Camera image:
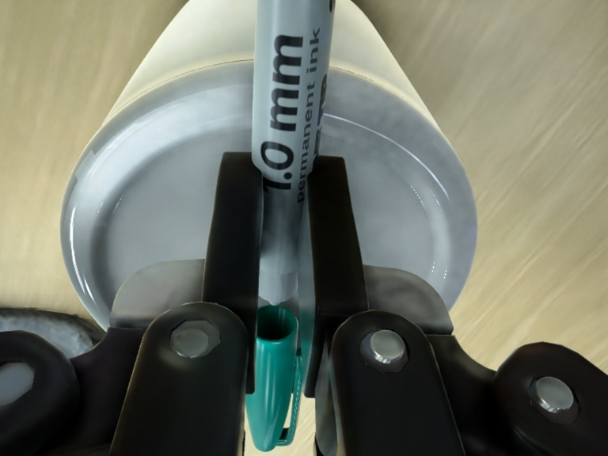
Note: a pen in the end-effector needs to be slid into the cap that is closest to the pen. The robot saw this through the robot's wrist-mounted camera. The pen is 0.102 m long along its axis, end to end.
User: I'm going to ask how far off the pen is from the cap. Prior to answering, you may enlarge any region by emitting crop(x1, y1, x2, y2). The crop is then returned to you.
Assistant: crop(160, 170, 350, 360)
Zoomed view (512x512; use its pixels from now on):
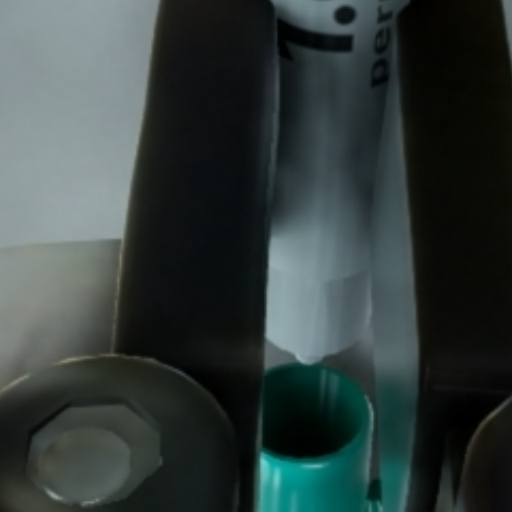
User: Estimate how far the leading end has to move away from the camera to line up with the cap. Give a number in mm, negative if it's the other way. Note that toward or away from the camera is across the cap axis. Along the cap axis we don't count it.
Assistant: 0
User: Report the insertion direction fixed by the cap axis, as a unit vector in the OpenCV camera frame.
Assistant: [-0.07, 0.80, 0.60]
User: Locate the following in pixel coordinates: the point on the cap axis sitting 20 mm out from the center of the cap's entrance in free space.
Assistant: [312, 237]
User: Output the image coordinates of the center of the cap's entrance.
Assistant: [302, 411]
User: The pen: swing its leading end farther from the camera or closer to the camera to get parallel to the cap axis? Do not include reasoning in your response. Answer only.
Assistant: closer
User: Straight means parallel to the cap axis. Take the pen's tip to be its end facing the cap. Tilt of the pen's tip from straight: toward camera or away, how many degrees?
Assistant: Away, 9°
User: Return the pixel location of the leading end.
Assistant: [309, 357]
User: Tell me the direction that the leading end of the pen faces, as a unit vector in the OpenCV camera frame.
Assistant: [-0.08, 0.69, 0.72]
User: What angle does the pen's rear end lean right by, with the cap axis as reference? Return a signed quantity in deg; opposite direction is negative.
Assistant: 0
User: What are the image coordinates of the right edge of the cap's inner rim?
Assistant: [364, 414]
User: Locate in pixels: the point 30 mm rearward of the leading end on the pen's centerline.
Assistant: [326, 103]
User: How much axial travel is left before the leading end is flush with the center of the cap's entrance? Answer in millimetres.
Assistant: 7 mm
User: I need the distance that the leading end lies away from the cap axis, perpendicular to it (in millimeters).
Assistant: 0 mm
